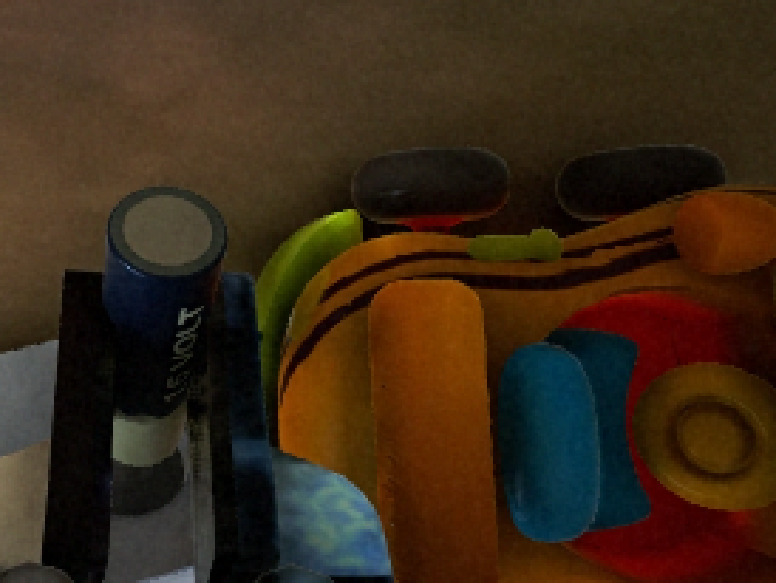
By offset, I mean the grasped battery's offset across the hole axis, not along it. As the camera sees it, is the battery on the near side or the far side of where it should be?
the far side

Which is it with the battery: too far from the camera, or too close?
Too far from the camera, 3.3 mm.

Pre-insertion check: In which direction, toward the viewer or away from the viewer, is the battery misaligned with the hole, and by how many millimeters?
Away from the viewer, 3.3 mm

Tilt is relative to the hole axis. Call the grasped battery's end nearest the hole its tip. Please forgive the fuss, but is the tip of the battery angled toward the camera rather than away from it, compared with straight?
Yes

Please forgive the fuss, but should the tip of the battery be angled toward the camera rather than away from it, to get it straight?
No

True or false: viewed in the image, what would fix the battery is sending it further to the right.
False
